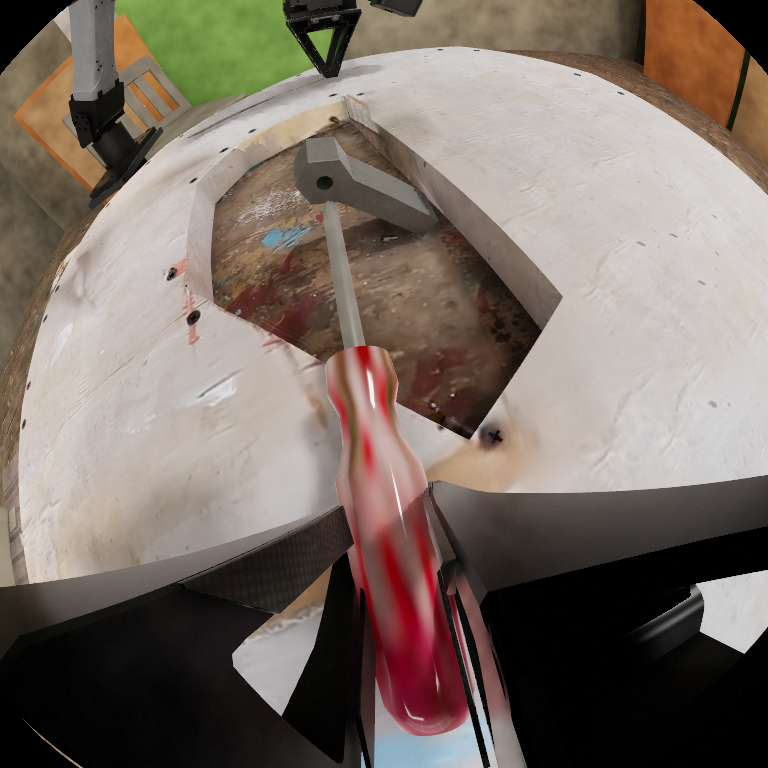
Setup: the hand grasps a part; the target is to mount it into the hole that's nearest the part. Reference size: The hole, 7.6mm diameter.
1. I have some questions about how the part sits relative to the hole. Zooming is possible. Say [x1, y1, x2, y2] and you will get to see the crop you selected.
[260, 150, 370, 260]
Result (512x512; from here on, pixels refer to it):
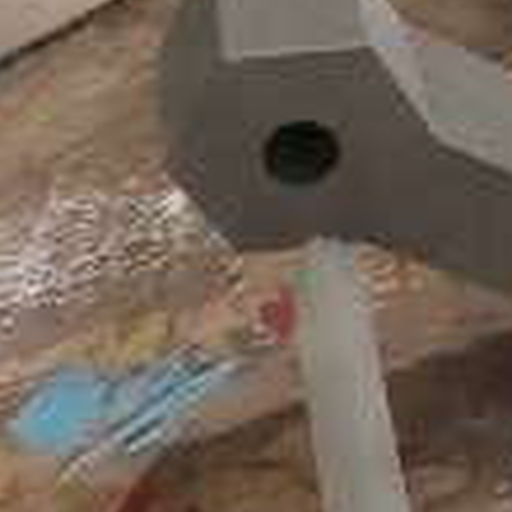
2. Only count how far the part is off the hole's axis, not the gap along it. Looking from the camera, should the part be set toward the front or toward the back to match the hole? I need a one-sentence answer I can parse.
It should be set toward the back.
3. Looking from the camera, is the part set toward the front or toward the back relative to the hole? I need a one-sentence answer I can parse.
It is set toward the front.
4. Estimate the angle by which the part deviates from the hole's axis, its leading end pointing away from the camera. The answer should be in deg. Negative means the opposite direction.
-1
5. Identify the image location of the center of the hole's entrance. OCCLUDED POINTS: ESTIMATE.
[300, 153]
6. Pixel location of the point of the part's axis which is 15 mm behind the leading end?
[337, 347]
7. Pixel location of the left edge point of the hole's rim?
[261, 161]
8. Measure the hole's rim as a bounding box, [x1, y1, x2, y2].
[261, 121, 340, 186]
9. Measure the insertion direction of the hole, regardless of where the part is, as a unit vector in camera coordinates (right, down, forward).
[-0.20, -0.89, 0.41]
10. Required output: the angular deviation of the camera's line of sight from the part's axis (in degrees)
34
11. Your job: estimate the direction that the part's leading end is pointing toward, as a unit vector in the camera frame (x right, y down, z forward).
[-0.20, -0.89, 0.40]
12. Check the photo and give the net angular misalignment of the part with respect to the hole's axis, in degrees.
1
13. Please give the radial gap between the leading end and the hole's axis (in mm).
3
